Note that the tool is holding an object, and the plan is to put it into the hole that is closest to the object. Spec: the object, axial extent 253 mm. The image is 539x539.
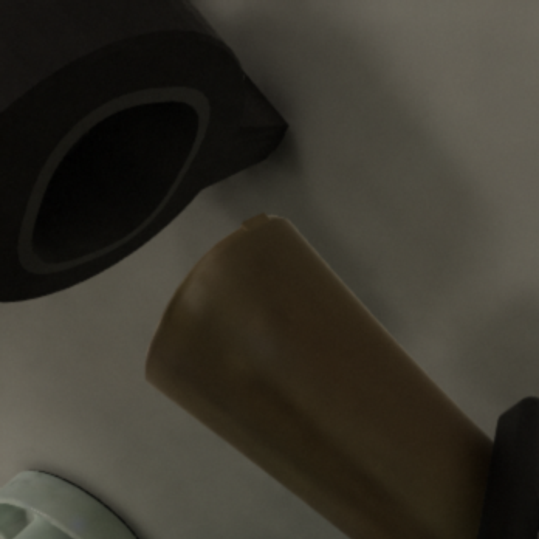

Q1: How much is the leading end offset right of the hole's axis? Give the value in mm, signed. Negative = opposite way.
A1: -1.9
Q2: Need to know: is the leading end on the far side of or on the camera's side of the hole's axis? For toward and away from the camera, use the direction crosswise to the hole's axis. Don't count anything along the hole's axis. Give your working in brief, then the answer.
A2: Leading end at [208, 294], hole at [119, 188]
Gap along the axis ≈ 25.0 mm
Pushed straight in, it lands at [72, 157]
Its miss has a component of 53.3 px towards the camera
Scale that way ≈ 3.39 px/mm
Offset = 53.3 / 3.39 = 15.7 mm
So: camera's side
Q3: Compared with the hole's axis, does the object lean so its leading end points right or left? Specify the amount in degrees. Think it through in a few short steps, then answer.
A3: Leading end at [208, 294]
50 mm back along its center line: [442, 503]
If it were straight, that would be at [420, 508]
The difference has a component of 19.2 px right
At about 5.81 px/mm, that's 19.2 / 5.81 = 3.3 mm
Its rear end leans asin(3.3 / 50) = 4° that way, so its leading end points left
So: left, 4°
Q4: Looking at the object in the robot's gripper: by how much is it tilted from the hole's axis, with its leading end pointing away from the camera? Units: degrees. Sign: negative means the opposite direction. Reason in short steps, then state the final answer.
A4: If it were straight, the object would be seen about 80° from end-on
It's seen about 74° from end-on
Its rear end leans 80 - 74 = 6° towards the camera, so its leading end points away from the camera
So: 6
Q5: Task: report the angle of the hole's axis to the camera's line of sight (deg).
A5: 67°
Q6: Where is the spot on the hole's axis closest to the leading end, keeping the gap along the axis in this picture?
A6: [227, 298]
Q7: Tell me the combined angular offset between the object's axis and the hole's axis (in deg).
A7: 7°
